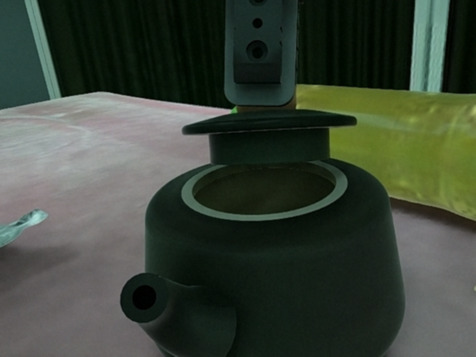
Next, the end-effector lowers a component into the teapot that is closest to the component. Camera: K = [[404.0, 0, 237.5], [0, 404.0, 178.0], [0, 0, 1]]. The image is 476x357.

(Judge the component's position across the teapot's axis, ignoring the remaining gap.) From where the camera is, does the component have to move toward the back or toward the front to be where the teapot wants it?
front

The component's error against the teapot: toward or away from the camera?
Away

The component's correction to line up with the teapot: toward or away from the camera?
Toward

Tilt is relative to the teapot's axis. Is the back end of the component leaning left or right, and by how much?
Right, 1.5°

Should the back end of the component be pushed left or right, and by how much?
Left, 1.5°

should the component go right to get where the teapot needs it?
no

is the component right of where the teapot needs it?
yes

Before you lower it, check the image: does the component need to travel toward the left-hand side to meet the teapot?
Yes

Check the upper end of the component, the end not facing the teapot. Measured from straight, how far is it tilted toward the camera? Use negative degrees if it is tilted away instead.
-15.7°

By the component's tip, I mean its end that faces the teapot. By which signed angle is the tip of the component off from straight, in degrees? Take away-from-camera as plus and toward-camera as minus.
-15.7°

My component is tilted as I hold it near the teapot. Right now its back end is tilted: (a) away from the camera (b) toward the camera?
a
